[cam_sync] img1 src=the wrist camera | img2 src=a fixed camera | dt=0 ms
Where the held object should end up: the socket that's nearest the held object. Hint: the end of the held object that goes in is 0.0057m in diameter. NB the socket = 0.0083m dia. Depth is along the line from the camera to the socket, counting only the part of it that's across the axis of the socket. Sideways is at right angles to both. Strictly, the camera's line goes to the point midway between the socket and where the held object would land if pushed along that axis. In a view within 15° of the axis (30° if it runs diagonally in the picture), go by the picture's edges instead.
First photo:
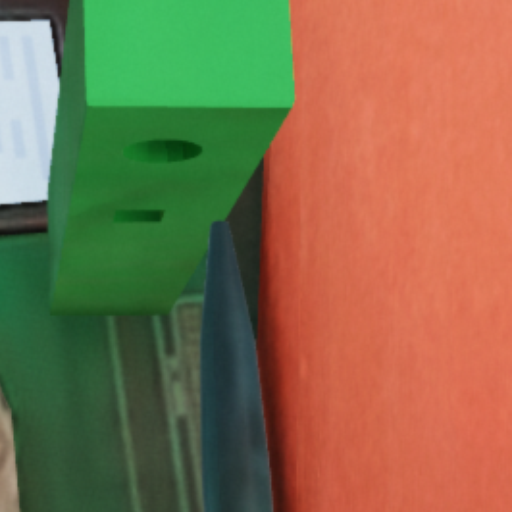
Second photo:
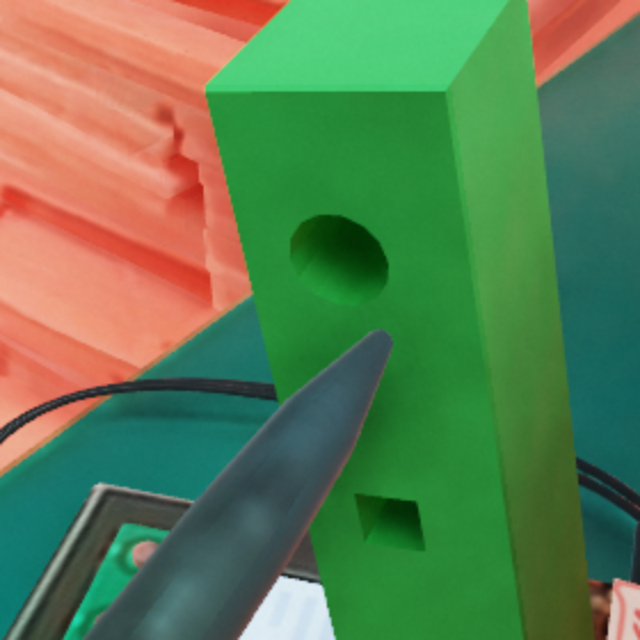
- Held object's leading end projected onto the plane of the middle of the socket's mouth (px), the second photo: (413, 287)
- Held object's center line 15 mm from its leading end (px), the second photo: (300, 450)
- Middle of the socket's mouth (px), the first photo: (162, 151)
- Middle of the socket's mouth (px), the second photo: (338, 260)
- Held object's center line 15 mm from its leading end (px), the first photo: (228, 364)
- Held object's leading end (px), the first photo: (219, 222)
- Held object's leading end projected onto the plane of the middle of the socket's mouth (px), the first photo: (216, 157)
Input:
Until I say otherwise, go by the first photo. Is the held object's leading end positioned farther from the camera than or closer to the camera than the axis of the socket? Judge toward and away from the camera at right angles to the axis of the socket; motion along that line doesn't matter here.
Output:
Farther
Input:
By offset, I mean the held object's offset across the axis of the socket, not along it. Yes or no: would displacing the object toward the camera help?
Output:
Yes
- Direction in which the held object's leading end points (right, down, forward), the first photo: [-0.08, -0.94, 0.33]
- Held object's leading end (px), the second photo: (382, 338)
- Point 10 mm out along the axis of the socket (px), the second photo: (288, 333)
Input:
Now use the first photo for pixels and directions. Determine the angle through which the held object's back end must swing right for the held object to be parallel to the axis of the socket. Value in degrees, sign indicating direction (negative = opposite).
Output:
-1
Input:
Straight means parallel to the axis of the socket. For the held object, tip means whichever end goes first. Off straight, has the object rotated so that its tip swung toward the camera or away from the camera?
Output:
Away from the camera
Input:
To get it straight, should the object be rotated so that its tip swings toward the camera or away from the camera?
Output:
Toward the camera
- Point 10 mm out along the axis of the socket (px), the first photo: (165, 247)
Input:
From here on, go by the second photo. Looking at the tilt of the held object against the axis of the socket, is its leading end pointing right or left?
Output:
Right
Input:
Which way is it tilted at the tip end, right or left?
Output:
right
